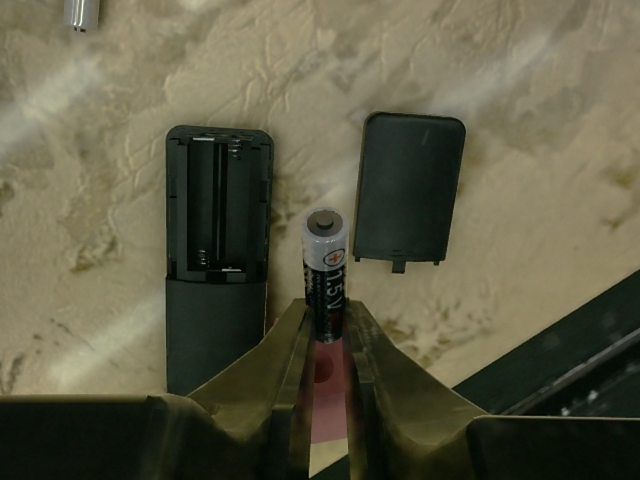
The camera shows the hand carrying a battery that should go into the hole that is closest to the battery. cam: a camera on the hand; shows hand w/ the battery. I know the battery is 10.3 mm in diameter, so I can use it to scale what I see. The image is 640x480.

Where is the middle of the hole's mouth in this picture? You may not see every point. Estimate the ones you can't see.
(315, 366)
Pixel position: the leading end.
(326, 327)
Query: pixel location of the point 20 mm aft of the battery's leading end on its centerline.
(325, 285)
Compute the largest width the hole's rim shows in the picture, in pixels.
37
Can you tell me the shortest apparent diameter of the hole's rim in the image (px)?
33
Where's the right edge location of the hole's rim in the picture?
(333, 371)
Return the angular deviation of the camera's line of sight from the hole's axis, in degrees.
28
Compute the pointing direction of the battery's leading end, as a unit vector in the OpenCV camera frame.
[0.02, 0.63, 0.78]
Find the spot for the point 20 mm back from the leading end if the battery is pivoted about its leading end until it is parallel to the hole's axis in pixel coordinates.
(337, 284)
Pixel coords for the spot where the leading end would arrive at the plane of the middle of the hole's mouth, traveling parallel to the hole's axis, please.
(315, 367)
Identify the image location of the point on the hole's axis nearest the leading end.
(326, 326)
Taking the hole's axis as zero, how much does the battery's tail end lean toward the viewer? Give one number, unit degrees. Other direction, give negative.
3
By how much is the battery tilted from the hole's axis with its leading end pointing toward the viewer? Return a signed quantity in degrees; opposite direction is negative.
-3
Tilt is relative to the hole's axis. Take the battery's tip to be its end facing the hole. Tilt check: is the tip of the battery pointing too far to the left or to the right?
right
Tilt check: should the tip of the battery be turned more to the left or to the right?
left
